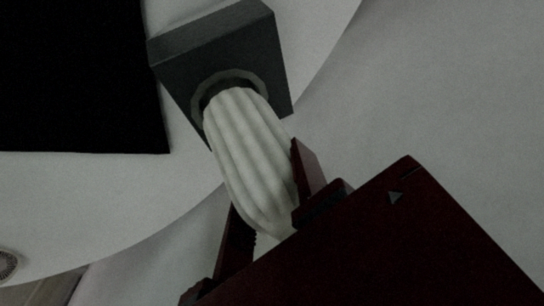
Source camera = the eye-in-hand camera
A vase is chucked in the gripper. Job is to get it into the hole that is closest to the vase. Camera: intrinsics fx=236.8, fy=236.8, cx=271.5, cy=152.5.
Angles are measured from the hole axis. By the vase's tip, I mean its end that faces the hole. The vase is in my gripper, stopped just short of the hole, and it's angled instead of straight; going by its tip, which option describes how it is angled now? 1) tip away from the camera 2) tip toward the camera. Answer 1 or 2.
2
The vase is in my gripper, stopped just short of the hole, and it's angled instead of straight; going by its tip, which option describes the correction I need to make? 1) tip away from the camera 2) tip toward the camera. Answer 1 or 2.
1
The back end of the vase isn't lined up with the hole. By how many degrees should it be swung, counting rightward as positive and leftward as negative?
-2°
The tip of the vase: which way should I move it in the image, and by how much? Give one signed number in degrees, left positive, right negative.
-2°
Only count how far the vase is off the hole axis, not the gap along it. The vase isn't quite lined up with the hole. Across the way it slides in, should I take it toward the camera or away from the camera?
away
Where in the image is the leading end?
(230, 107)
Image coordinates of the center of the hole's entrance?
(231, 106)
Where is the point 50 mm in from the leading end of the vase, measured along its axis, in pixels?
(254, 150)
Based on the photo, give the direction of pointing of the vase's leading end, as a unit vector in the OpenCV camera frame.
[-0.45, -0.76, 0.46]
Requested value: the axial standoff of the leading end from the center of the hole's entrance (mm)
6.9 mm
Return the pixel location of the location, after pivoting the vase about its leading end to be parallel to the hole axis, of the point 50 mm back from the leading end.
(249, 145)
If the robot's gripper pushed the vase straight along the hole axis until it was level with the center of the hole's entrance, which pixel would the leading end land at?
(228, 102)
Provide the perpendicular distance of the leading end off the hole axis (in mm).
4.8 mm
